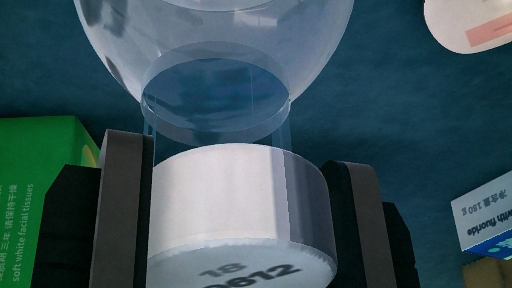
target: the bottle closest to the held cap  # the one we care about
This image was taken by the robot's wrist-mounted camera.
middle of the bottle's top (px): [216, 169]
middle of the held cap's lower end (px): [233, 189]
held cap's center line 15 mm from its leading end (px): [236, 277]
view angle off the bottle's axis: 59.6°
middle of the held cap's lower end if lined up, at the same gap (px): [216, 184]
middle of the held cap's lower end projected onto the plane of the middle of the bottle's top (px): [232, 174]
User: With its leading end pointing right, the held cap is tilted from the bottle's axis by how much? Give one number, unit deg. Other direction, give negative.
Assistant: -0.9
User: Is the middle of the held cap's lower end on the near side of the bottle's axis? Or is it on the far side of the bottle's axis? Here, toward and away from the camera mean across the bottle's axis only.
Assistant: far side
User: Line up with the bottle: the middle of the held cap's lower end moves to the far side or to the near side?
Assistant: near side
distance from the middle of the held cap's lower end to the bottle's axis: 3.3 mm
